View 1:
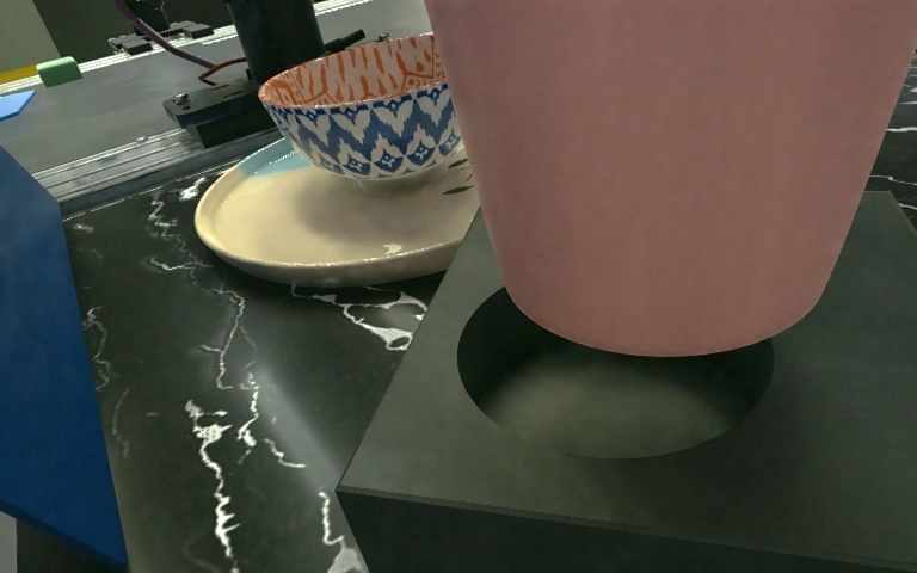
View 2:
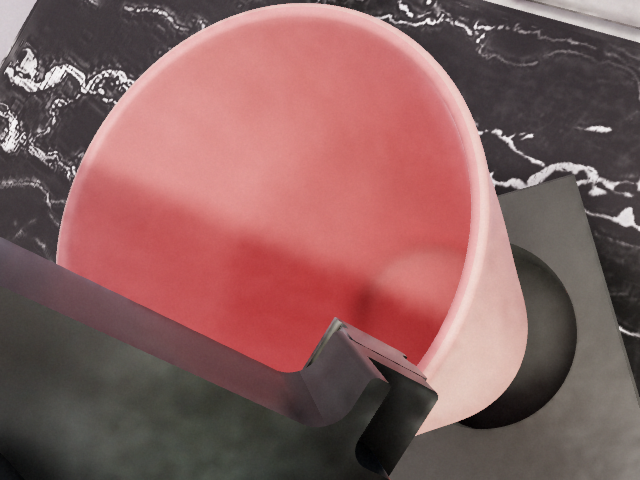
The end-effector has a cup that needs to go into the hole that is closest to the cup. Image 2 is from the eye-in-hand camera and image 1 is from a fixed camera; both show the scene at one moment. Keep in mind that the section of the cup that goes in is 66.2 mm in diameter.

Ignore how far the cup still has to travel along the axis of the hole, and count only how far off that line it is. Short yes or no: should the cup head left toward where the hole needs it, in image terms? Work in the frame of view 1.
Yes

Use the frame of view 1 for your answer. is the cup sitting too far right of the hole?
yes
